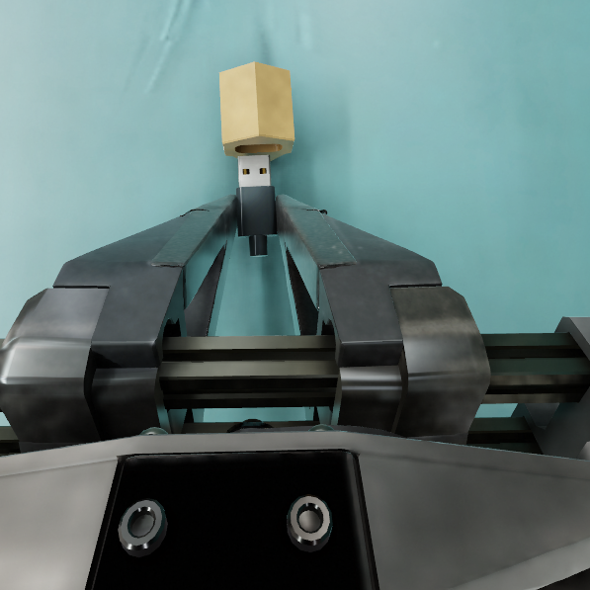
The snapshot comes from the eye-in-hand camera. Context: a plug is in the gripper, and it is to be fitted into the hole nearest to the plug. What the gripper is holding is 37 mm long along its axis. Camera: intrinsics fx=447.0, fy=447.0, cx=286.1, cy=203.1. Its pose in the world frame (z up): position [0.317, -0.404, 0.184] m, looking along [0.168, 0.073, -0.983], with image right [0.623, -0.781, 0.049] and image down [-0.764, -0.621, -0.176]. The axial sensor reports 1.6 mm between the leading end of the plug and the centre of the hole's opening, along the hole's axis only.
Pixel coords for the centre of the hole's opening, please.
(258, 148)

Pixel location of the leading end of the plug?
(253, 157)

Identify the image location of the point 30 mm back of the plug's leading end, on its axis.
(257, 236)

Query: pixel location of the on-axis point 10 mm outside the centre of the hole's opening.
(260, 175)

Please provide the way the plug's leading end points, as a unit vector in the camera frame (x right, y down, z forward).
[-0.06, -0.98, 0.19]

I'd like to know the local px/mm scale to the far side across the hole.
0.8

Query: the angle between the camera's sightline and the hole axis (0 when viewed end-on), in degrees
73°

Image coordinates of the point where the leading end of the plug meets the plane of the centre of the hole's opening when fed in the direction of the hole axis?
(253, 153)

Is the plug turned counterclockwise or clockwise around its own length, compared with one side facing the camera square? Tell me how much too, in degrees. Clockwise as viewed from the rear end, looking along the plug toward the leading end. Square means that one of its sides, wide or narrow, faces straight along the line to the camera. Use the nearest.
0°

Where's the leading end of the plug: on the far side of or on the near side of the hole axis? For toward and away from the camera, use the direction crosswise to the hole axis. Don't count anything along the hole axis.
Far side

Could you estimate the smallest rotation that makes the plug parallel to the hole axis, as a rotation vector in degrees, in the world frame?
[1, -1, 0]

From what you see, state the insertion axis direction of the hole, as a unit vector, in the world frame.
[0.74, 0.67, 0.00]

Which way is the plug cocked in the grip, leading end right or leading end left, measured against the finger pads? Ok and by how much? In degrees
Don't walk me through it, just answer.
Left, 3°
